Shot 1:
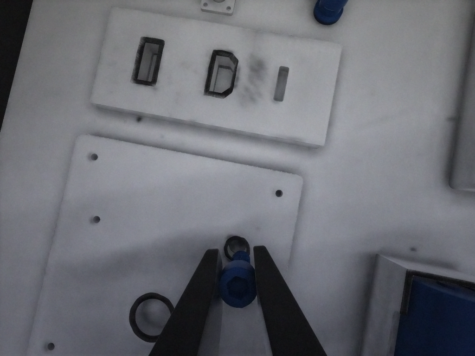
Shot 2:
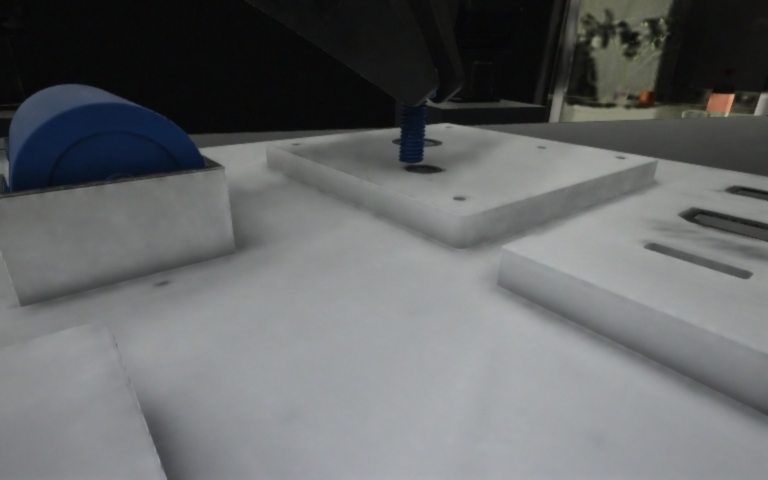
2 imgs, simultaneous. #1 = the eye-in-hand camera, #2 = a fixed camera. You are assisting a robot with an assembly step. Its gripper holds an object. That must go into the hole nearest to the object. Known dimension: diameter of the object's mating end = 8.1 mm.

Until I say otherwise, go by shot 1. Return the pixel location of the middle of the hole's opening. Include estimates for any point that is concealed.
(236, 249)

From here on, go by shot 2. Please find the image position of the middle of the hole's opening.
(423, 169)

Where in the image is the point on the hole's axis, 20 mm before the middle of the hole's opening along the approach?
(426, 105)

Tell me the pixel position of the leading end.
(410, 160)

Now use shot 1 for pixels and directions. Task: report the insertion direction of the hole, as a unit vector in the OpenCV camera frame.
[0.03, 0.05, 1.00]

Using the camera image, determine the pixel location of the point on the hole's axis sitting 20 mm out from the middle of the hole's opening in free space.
(234, 264)

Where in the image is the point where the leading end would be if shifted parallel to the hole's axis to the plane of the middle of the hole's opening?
(241, 257)

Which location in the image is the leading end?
(240, 259)

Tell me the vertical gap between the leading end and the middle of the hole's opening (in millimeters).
3 mm

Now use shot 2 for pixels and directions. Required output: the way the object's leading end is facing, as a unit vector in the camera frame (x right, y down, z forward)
[-0.04, 0.92, 0.38]

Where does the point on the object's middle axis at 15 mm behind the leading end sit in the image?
(413, 113)

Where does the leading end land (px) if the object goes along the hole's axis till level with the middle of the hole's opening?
(410, 168)
